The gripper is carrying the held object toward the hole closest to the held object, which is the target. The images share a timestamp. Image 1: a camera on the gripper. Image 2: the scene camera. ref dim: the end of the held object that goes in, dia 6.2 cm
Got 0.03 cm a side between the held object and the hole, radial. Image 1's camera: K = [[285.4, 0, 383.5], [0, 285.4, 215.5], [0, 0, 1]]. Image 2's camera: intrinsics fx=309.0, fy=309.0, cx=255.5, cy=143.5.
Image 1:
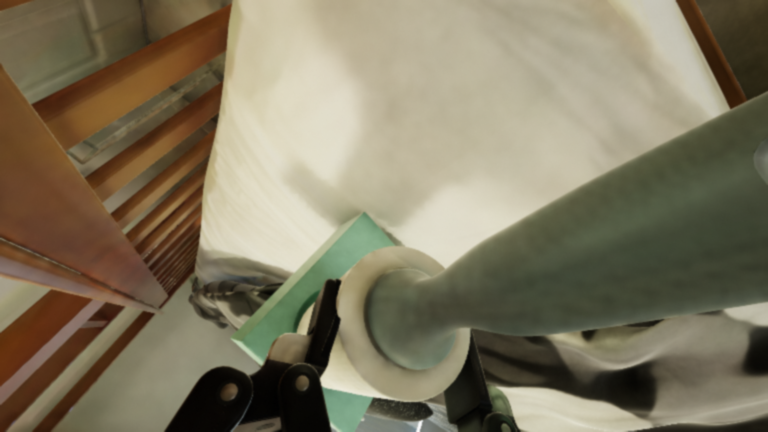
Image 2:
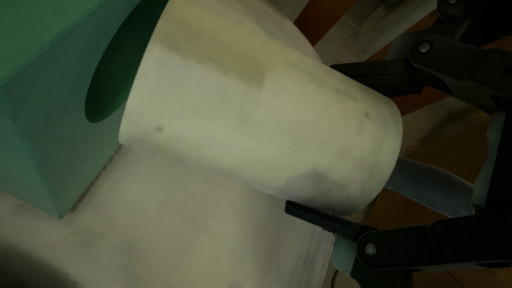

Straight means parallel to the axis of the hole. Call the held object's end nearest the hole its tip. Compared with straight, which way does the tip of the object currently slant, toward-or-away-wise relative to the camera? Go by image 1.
Away from the camera

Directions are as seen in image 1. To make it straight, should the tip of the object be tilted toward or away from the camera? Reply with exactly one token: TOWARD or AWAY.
TOWARD

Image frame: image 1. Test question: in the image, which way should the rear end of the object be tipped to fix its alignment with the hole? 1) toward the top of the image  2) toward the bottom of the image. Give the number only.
2
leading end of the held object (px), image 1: [341, 337]
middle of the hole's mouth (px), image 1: [336, 329]
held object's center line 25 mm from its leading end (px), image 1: [352, 334]
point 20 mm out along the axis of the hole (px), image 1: [348, 330]
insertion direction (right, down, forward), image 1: [-0.55, 0.29, 0.78]
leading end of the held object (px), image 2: [148, 68]
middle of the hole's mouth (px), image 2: [135, 57]
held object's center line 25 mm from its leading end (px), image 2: [208, 94]
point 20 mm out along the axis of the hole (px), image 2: [178, 84]
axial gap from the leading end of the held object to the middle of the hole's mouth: 8 mm
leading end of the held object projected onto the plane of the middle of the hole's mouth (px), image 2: [130, 57]
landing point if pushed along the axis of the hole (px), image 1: [336, 337]

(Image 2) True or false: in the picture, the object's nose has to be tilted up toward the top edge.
True

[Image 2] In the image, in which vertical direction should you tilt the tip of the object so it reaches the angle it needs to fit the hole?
Up

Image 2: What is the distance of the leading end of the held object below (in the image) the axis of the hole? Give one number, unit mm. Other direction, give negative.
1
